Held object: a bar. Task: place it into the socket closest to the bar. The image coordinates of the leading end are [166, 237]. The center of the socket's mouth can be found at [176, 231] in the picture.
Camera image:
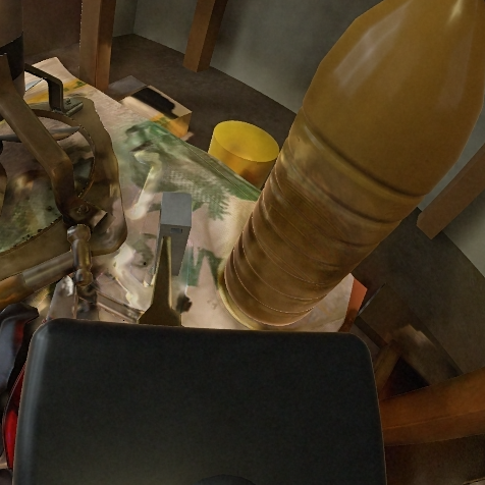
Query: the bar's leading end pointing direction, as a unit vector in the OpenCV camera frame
[0.00, -0.87, 0.49]

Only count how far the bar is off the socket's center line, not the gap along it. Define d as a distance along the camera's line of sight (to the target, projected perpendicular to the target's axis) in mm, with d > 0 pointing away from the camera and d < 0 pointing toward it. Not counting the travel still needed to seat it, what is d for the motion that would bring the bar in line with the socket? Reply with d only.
6.7

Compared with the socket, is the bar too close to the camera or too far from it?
Too close

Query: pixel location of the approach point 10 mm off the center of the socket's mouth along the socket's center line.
[176, 242]

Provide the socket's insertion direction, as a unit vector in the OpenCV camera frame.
[-0.02, -0.87, 0.50]

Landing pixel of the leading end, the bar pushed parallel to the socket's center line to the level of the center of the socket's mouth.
[166, 224]

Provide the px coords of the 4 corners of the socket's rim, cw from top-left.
[171, 227], [182, 229], [181, 234], [170, 232]

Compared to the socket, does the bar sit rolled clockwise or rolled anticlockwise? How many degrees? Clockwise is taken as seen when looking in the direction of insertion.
Unclear from this view: somewhere between 31 degrees clockwise and 8 degrees anticlockwise. A closer look or another angle would help.

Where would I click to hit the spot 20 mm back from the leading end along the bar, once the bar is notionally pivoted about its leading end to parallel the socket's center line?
[165, 263]

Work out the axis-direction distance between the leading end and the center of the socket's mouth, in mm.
11.4 mm

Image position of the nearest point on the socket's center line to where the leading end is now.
[176, 244]
